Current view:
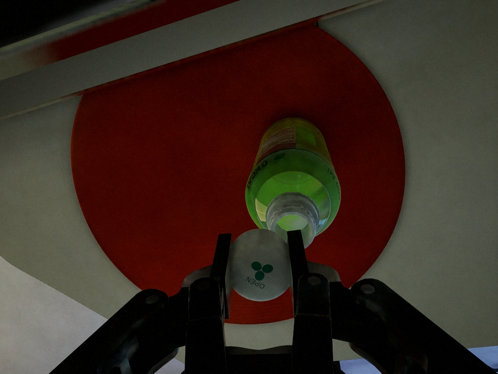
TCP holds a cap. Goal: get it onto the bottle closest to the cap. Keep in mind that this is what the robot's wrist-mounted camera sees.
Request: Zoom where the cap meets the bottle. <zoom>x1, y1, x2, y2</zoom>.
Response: <zoom>150, 150, 340, 340</zoom>
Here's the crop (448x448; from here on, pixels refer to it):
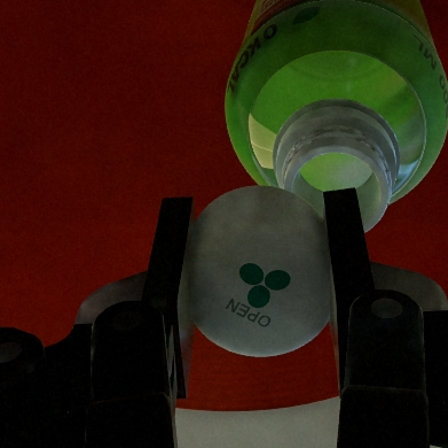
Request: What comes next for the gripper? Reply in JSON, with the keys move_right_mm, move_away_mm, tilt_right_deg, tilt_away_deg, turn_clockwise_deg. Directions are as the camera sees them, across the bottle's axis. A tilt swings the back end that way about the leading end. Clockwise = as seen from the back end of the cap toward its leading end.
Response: {"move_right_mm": 15.6, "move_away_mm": -0.9, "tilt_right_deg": -5, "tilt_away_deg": 1, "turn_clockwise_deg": 0}
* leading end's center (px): (259, 249)
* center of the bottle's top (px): (335, 193)
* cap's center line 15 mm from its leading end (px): (260, 286)
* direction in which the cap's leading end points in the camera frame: [0.02, -0.31, 0.95]
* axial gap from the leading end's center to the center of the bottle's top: 2.78 cm
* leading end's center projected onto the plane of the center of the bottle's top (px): (269, 191)
